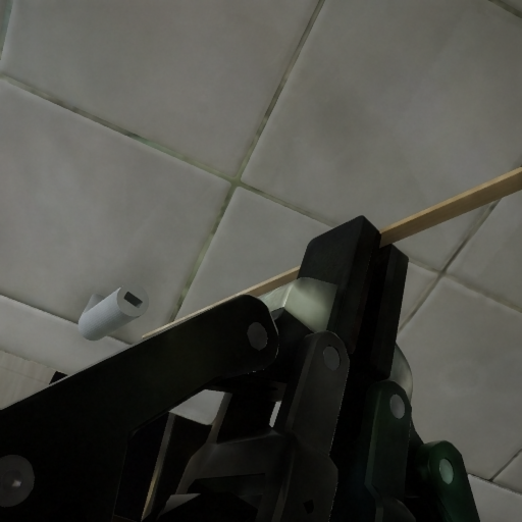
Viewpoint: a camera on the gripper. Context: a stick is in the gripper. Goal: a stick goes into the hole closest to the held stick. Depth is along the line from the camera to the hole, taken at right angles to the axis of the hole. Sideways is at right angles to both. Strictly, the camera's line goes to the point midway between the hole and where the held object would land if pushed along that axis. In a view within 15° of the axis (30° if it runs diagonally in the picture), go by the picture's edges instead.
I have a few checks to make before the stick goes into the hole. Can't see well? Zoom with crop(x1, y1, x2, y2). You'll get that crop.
crop(70, 280, 210, 420)
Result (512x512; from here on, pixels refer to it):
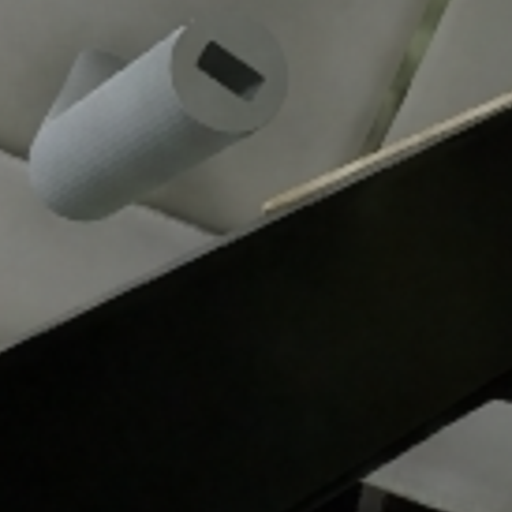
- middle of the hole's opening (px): (230, 71)
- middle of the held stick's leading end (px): (284, 214)
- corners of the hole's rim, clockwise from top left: (210, 39), (265, 78), (250, 104), (194, 65)
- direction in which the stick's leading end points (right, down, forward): [-0.62, 0.30, 0.72]
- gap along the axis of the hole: 3.3 mm
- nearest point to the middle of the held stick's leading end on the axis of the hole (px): (241, 64)
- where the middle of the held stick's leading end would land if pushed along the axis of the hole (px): (272, 220)
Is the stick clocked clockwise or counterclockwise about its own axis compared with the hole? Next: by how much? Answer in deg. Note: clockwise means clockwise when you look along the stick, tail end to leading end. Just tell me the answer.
counterclockwise, 14.0°
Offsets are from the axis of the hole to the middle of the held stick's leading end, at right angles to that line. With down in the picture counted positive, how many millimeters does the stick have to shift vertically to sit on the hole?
-17.4 mm
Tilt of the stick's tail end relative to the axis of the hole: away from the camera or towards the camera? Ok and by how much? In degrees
Unclear from this view: probably between 29.0° towards and 11.0° away. A closer look or another angle would help.
